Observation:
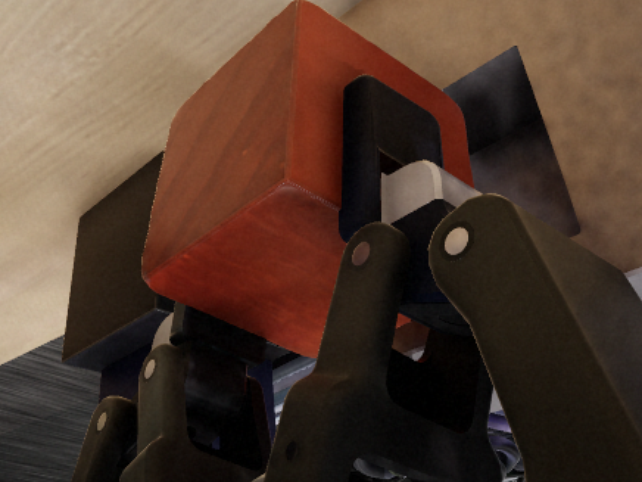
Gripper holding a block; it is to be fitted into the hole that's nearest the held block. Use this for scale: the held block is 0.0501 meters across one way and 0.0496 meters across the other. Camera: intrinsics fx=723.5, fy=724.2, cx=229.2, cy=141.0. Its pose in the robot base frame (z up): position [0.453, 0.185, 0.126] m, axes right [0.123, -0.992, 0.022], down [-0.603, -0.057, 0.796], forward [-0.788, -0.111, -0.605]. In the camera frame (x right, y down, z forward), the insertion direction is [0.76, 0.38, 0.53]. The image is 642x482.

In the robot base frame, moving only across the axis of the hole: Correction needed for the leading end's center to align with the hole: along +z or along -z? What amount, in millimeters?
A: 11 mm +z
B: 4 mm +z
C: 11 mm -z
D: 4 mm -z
C
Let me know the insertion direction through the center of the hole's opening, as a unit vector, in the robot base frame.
[-0.56, -0.83, 0.00]
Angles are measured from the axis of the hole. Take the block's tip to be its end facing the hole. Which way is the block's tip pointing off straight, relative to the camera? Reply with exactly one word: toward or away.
toward
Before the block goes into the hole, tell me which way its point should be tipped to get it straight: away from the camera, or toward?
Away
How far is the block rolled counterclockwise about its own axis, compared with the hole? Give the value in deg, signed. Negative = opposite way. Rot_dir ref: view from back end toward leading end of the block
-1
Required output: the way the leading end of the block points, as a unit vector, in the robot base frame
[-0.48, -0.87, 0.13]
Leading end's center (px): [390, 234]
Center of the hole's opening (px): [446, 180]
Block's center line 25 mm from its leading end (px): [310, 190]
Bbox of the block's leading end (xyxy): [317, 104, 491, 363]
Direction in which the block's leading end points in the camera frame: [0.80, 0.45, 0.40]
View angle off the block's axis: 52 degrees
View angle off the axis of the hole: 42 degrees
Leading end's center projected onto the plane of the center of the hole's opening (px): [409, 243]
